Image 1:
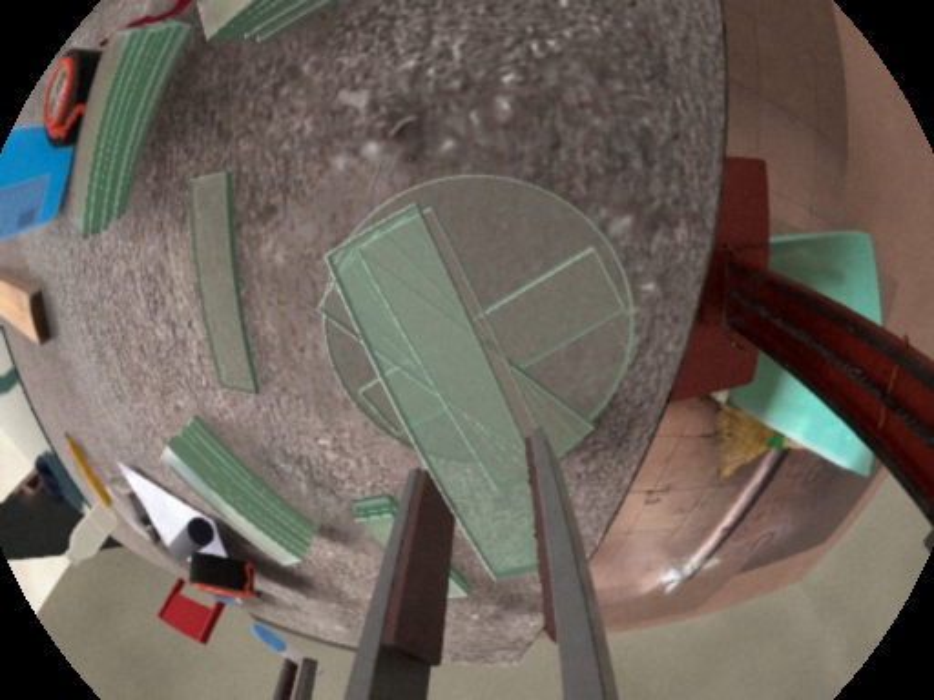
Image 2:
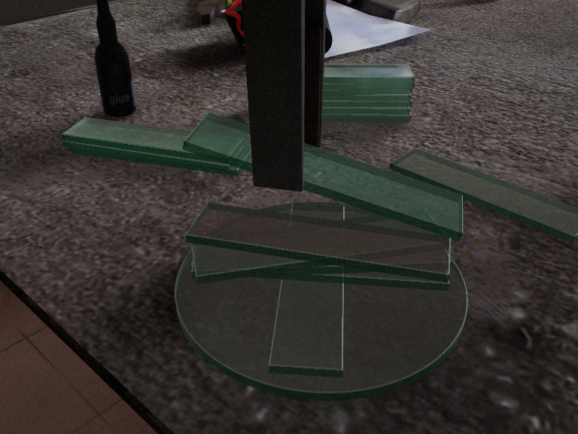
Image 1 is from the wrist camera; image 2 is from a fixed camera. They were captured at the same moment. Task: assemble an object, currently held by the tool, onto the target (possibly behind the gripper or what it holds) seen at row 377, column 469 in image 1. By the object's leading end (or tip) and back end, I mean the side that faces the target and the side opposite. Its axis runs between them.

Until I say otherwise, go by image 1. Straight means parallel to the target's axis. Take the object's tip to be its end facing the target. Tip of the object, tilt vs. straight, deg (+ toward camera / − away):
-12°
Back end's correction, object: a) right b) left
a
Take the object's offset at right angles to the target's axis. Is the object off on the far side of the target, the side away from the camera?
No
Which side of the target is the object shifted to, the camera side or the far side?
The camera side, 2.4 mm.
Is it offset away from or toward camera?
Toward
